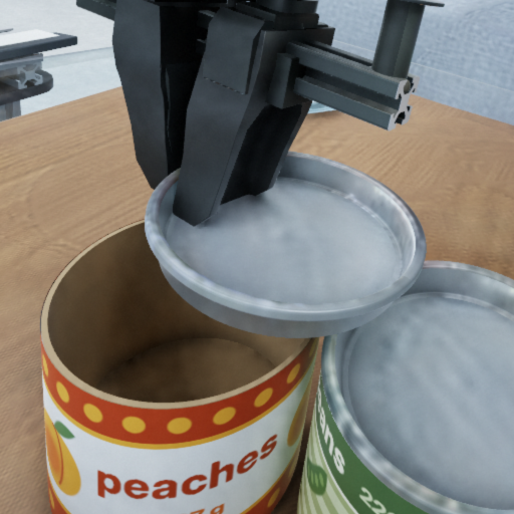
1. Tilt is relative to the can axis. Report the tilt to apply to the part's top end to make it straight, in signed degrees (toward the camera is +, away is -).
+2°

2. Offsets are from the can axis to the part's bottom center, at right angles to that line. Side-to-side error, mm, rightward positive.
21.0 mm

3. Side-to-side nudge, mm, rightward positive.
-21.0 mm

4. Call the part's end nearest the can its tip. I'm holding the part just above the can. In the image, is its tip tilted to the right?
No
